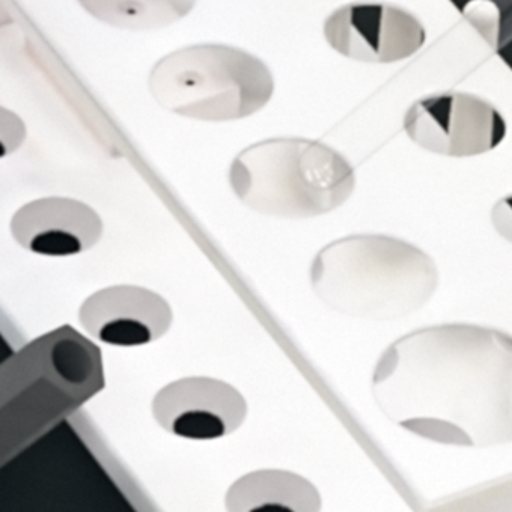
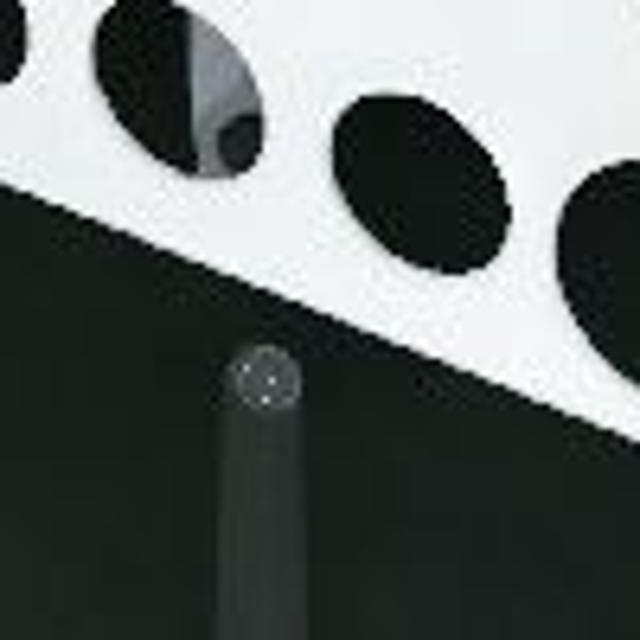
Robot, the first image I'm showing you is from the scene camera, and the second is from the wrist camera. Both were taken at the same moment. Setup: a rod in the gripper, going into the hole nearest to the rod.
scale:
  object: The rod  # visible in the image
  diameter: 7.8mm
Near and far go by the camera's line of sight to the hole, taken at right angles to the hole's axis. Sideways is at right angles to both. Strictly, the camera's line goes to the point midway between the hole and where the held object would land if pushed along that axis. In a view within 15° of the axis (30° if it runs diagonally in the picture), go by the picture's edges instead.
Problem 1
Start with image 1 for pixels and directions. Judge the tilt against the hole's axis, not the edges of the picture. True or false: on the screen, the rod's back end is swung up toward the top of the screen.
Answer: True
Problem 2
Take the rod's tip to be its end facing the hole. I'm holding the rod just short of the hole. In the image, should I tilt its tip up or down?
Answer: Up
